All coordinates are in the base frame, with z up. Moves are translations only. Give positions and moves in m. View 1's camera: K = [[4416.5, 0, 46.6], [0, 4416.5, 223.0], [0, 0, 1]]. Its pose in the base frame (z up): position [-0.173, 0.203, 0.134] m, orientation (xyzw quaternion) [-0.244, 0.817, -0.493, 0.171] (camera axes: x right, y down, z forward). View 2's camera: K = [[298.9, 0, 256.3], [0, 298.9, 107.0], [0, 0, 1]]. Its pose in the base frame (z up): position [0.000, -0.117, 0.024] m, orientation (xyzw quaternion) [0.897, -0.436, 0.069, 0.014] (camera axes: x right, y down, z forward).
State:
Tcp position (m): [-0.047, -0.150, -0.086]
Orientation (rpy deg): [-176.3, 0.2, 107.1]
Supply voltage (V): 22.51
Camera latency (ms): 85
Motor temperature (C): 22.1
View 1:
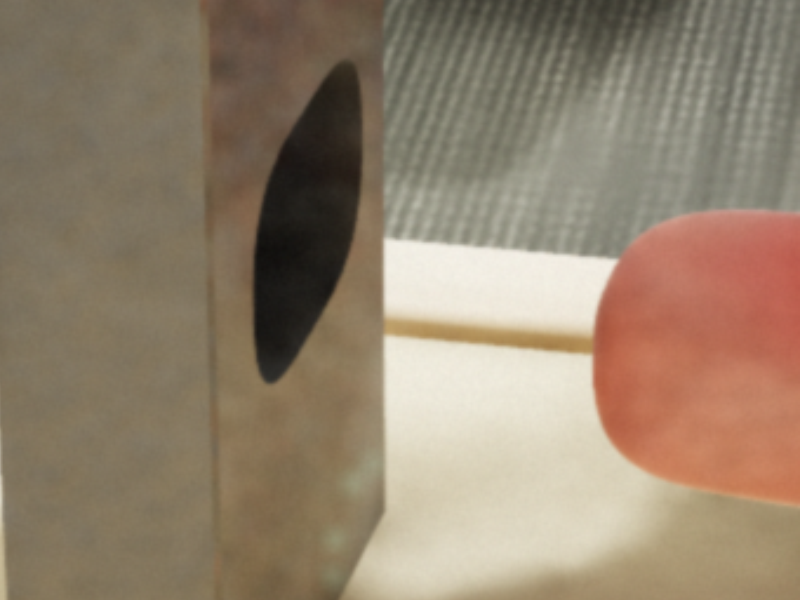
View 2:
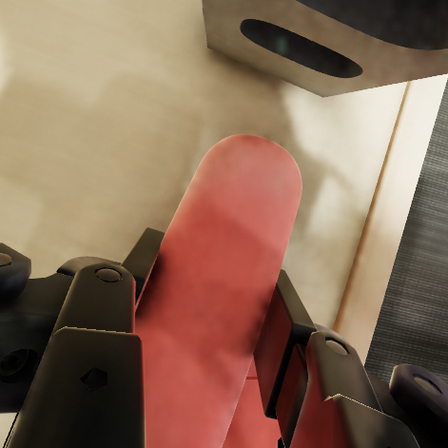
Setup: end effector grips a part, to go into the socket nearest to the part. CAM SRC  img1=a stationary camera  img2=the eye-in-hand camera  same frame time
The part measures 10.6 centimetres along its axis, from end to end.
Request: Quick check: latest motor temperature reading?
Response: 22.1 C
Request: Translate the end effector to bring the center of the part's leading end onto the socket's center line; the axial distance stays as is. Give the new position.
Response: [-0.048, -0.148, -0.076]
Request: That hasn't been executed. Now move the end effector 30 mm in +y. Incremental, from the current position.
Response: [0.000, 0.030, 0.000]
